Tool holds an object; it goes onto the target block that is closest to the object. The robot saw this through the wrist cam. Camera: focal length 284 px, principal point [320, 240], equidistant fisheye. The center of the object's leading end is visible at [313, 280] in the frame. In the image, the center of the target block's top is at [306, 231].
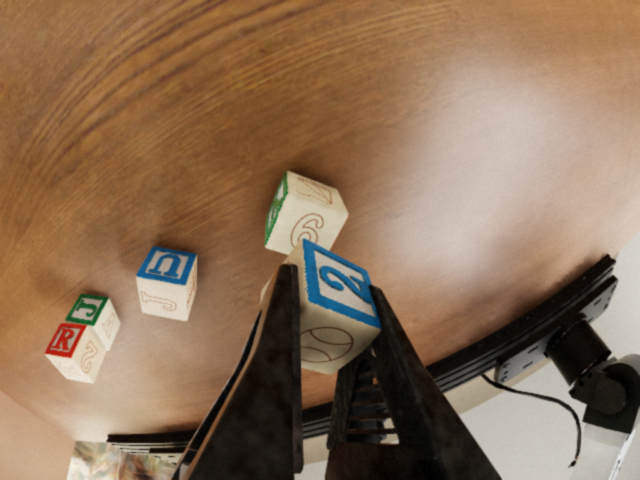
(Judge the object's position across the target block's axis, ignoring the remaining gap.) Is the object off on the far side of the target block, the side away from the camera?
Yes
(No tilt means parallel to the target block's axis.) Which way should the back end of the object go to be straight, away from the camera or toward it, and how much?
Toward the camera, 2 degrees.
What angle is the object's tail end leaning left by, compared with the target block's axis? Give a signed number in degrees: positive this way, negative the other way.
2
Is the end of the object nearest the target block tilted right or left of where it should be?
right
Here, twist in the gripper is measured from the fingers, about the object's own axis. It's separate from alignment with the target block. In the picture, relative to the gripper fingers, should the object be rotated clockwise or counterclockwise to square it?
It should be rotated counterclockwise.
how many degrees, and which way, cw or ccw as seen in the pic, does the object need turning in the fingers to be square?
12° ccw
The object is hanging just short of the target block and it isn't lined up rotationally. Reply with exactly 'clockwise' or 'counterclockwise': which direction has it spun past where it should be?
clockwise
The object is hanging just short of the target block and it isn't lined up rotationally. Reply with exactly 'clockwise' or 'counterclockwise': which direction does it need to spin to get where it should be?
counterclockwise
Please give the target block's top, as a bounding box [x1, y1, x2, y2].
[263, 191, 350, 265]
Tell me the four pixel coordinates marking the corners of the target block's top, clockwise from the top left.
[287, 191], [350, 214], [322, 265], [263, 248]
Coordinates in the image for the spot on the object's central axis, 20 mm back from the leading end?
[318, 321]
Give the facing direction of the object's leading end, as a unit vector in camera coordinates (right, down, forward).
[-0.10, -0.56, 0.82]
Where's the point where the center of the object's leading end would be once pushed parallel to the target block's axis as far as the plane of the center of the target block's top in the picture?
[306, 242]
